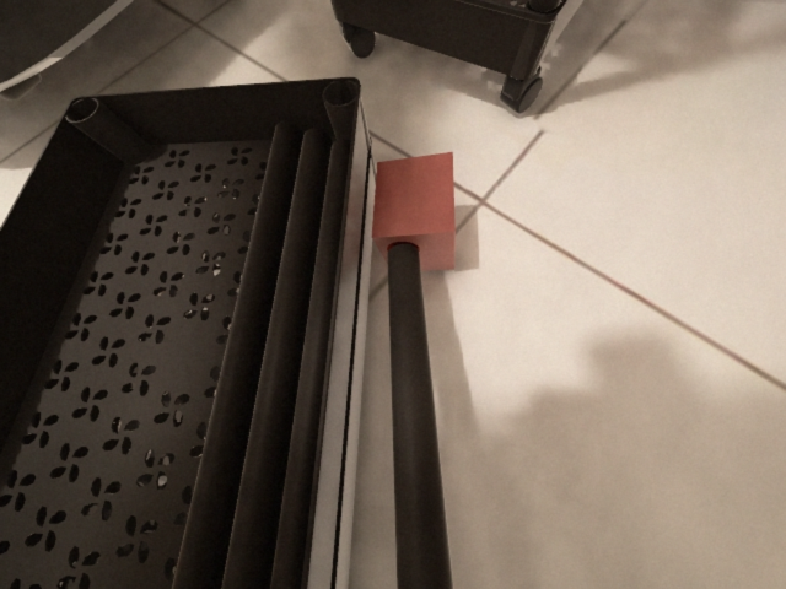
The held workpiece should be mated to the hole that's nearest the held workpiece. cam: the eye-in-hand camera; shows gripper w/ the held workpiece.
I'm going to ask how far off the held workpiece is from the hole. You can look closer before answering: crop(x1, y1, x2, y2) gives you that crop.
crop(330, 200, 520, 390)
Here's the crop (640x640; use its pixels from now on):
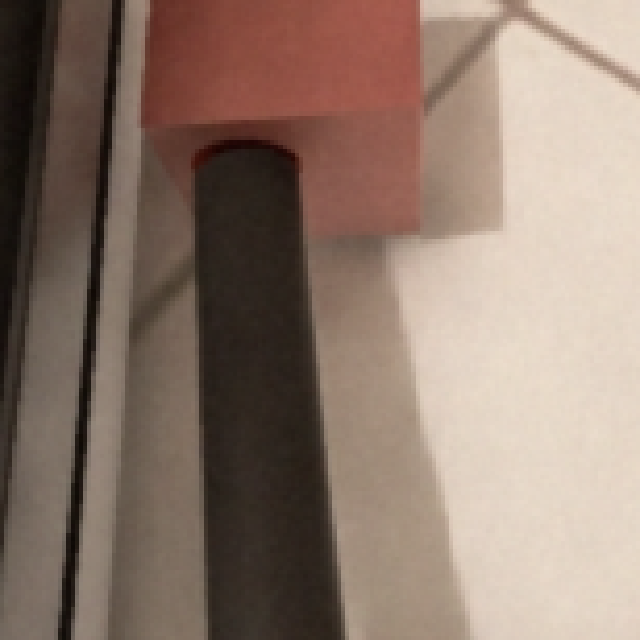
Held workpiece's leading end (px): [246, 181]
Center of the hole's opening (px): [246, 166]
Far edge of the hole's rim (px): [245, 190]
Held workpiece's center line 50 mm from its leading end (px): [264, 450]
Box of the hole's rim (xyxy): [190, 138, 302, 190]
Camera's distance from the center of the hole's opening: 16.4 cm
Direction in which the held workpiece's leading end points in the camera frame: [-0.03, -0.87, 0.49]
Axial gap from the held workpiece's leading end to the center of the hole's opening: 5.3 mm
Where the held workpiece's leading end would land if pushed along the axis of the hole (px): [247, 154]
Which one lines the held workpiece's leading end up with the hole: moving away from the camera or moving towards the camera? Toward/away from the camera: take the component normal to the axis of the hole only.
Away
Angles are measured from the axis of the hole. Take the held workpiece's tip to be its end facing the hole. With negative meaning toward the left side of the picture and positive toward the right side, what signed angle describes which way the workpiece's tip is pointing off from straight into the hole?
-5°
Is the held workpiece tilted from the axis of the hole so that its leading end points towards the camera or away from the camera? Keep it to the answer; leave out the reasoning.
Away
